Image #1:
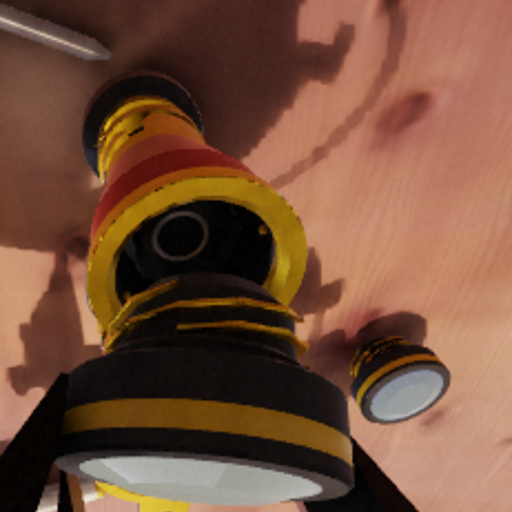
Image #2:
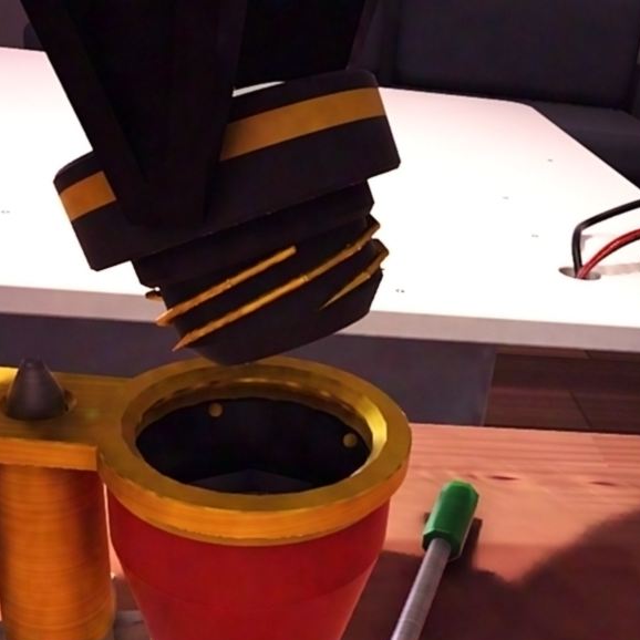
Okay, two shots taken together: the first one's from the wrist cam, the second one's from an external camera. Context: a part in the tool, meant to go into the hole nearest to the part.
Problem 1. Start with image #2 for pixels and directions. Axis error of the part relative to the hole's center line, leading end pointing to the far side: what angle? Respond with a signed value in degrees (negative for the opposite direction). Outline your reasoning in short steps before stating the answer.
If it were straight, the part would be seen about 66° from end-on
It's seen about 82° from end-on
Its back end leans 82 - 66 = 16° to the far side, so its leading end points to the near side
So: -16
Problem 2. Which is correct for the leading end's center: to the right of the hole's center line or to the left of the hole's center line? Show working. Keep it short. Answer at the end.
Leading end at [293, 336], hole at [257, 421]
Gap along the axis ≈ 15.4 mm
Pushed straight in, it lands at [289, 416]
Its miss has a component of 32.1 px right
Scale that way ≈ 5.79 px/mm
Offset = 32.1 / 5.79 = 5.5 mm
So: right
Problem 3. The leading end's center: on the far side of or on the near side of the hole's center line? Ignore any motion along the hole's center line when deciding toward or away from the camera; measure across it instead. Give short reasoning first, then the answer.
Image #2: leading end at [293, 336], hole at [257, 421]
Image #1: leading end at [208, 305], hole at [199, 281]
Let g be the gap along the axis, d the offset away from image #2's camera, and s the offset to the right in image #2
s ≈ 5.5 mm
In image #2 it looks 14.4 mm out along the axis: 0.87 g + 0.5 d - 0.01 s = 14.4
In image #1 it looks -0.2 mm across the axis (right is positive): -0.94 d + 0.33 s = -0.2
Solving: g = 15.4 mm, d = 2.1 mm
So: far side
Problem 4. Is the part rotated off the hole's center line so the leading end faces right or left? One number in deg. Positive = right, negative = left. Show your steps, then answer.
Leading end at [293, 336]
30 mm back along its center line: [227, 158]
If it were straight, that would be at [303, 153]
The difference has a component of 77.4 px left
At about 6.6 px/mm, that's 77.4 / 6.6 = 11.7 mm
Its back end leans asin(11.7 / 30) = 23° that way, so its leading end points right
So: 23
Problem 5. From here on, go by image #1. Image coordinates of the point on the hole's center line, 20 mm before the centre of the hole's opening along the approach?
[222, 338]
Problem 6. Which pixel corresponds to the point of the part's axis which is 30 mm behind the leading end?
[199, 452]
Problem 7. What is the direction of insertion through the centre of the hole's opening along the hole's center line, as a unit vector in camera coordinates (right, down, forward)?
[-0.17, -0.62, 0.76]
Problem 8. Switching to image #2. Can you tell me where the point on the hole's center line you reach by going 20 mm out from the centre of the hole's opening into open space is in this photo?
[260, 313]
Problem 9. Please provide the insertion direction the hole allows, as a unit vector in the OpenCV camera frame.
[-0.11, 0.86, 0.49]
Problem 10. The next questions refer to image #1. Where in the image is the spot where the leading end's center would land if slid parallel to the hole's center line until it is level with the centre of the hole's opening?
[191, 263]
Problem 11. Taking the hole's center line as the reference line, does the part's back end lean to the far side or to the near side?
far side
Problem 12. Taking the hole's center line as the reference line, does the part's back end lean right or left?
left
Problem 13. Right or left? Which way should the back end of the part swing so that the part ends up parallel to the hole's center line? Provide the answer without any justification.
right
